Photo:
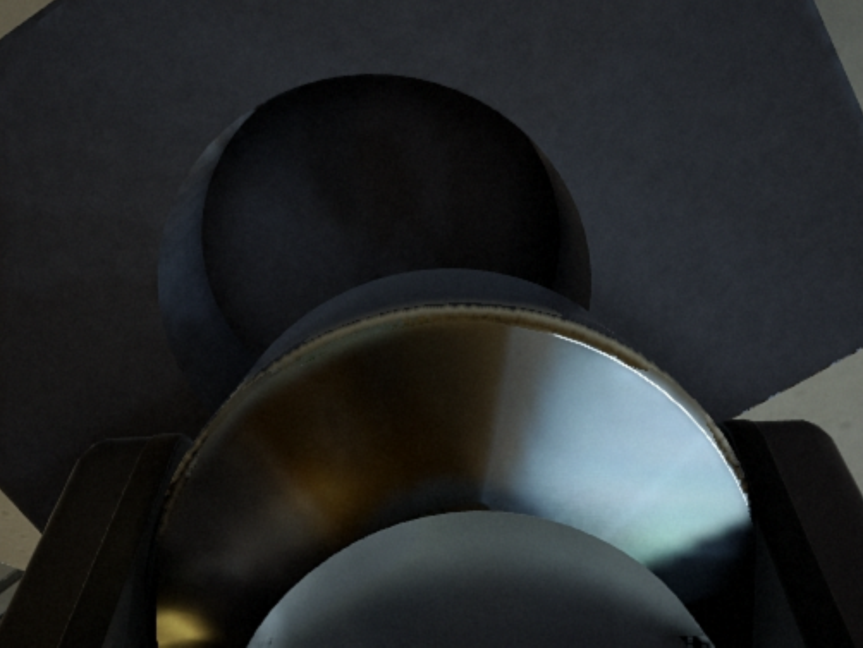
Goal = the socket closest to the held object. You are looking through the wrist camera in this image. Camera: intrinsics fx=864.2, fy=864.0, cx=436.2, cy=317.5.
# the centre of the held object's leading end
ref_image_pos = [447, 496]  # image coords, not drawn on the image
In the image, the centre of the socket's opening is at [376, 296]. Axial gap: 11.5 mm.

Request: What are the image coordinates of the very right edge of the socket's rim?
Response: [591, 296]
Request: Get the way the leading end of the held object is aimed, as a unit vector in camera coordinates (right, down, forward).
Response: [-0.04, -0.16, 0.99]
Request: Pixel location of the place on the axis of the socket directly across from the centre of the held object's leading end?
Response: [370, 346]
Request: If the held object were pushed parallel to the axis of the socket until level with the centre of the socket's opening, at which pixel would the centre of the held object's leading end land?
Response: [442, 429]
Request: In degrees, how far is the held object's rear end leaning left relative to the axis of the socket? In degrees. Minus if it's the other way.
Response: 0
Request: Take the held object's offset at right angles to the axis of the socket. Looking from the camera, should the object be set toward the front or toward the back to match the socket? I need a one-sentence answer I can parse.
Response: It should be set toward the front.
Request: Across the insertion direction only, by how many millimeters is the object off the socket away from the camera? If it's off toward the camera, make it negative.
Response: +12.6 mm
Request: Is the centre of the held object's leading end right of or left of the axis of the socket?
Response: right
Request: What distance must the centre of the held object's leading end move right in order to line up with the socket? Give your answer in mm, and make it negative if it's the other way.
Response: -5.8
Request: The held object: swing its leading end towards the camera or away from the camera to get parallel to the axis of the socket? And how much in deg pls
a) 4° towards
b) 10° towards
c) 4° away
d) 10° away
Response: b
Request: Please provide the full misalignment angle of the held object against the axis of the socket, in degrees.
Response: 10°
